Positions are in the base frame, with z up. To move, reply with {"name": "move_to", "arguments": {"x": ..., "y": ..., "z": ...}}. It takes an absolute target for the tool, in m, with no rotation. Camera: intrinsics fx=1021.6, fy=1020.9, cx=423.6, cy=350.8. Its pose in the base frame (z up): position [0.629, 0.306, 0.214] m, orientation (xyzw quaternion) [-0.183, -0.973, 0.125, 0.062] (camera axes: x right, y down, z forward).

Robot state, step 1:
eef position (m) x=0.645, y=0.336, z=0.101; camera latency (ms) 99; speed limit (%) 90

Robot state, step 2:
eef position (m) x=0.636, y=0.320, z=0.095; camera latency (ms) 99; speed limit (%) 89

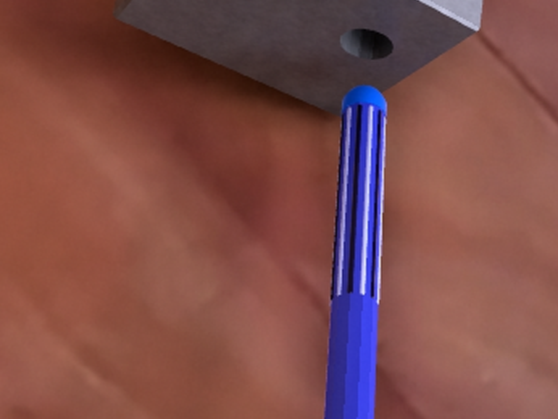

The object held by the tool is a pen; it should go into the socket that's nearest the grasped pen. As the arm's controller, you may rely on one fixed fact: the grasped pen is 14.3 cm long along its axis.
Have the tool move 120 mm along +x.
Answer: {"name": "move_to", "arguments": {"x": 0.756, "y": 0.320, "z": 0.095}}
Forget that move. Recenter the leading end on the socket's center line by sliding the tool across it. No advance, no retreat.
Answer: {"name": "move_to", "arguments": {"x": 0.636, "y": 0.320, "z": 0.099}}
